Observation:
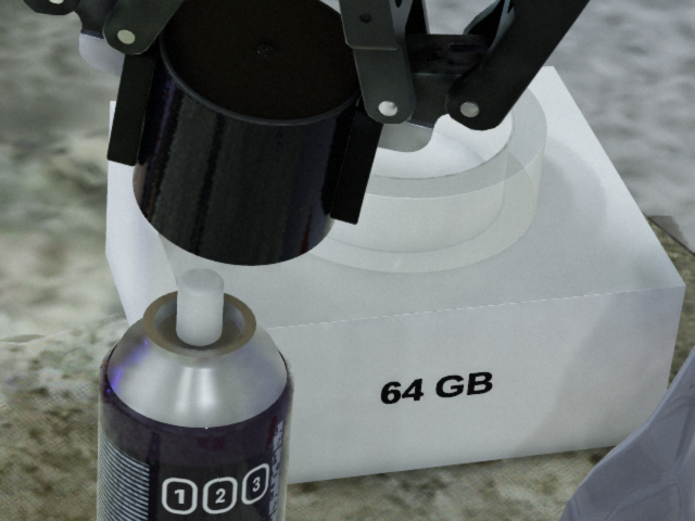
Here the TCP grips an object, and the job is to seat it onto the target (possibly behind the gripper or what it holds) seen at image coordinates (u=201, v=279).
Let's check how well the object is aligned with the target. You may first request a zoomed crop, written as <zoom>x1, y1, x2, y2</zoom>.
<zoom>10, 0, 440, 430</zoom>
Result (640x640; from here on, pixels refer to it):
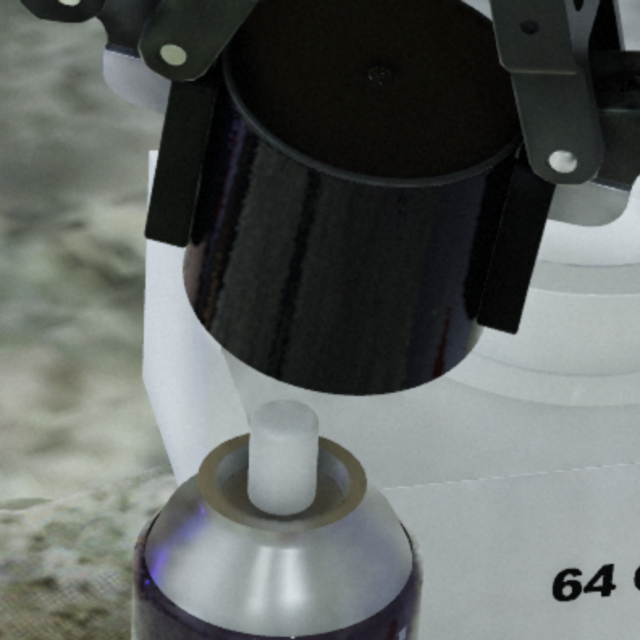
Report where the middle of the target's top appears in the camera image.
(285, 415)
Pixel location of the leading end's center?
(336, 285)
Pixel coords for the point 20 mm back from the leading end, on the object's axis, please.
(354, 198)
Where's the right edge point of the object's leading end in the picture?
(488, 305)
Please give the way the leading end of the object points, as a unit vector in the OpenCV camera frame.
[-0.18, 0.69, 0.70]
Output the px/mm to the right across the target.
5.7
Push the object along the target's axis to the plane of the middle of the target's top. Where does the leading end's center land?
(326, 442)
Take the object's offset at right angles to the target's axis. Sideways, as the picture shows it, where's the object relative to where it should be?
Too far right
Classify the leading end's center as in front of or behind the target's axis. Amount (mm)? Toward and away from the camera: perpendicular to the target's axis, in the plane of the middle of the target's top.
7.1 mm in front
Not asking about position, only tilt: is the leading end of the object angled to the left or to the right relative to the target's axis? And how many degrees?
6° left
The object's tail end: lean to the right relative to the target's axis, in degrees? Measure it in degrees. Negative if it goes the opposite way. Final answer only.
6
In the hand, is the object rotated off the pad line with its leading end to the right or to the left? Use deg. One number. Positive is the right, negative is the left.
1
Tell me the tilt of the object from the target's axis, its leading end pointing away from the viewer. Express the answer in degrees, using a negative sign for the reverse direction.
9
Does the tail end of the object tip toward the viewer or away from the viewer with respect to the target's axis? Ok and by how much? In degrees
9° toward
